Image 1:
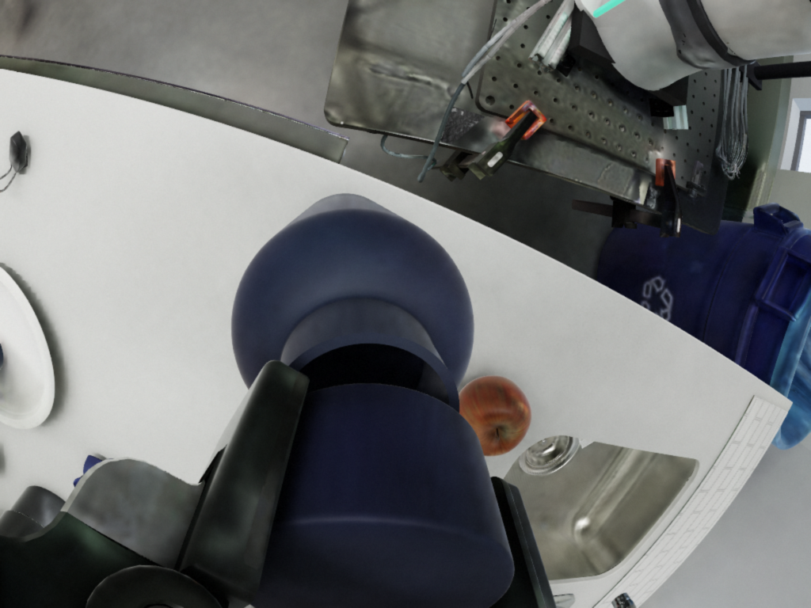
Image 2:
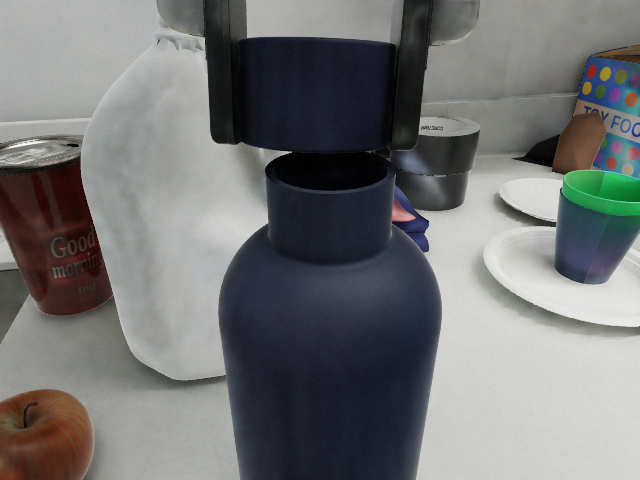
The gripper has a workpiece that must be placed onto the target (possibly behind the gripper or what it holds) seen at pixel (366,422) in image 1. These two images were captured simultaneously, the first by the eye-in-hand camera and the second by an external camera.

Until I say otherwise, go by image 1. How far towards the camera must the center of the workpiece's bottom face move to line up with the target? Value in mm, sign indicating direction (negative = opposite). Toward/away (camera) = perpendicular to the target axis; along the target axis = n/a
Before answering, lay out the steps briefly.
Image 1: leading end at (369, 471), target at (366, 422)
Image 2: leading end at (315, 141), target at (330, 167)
Let g be the gap along the axis, d the offset away from image 1's camera, and s the offset to the right in image 1
s ≈ -0.8 mm
In image 1 it looks 9.4 mm out along the axis: 0.57 g + 0.82 d + 0.01 s = 9.4
In image 2 it looks 7.3 mm out along the axis: 0.94 g + 0.26 d - 0.22 s = 7.3
Solving: g = 5.5 mm, d = 7.7 mm
Answer: +7.7

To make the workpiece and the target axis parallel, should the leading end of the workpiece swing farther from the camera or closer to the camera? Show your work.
Leading end at (369, 471)
20 mm back along its center line: (367, 563)
If it were straight, that would be at (382, 555)
The difference has a component of 7.1 px farther from the camera
At about 3.62 px/mm, that's 7.1 / 3.62 = 2.0 mm
Its rear end leans asin(2.0 / 20) = 6° that way, so its leading end points closer to the camera
Answer: Farther

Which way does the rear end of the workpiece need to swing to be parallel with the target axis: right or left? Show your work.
Leading end at (369, 471)
20 mm back along its center line: (367, 563)
If it were straight, that would be at (382, 555)
The difference has a component of 15.8 px left
At about 6.63 px/mm, that's 15.8 / 6.63 = 2.4 mm
Its rear end leans asin(2.4 / 20) = 7° that way, so its leading end points right
Answer: Right
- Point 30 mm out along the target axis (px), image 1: (386, 548)
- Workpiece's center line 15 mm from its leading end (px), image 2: (316, 87)
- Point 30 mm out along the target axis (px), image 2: (331, 53)
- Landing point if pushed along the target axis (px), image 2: (315, 160)
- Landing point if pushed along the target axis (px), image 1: (366, 453)

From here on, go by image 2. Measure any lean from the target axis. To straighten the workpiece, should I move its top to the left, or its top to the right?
Top to the left

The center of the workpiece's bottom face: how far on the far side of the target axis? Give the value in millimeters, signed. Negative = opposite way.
+6.5
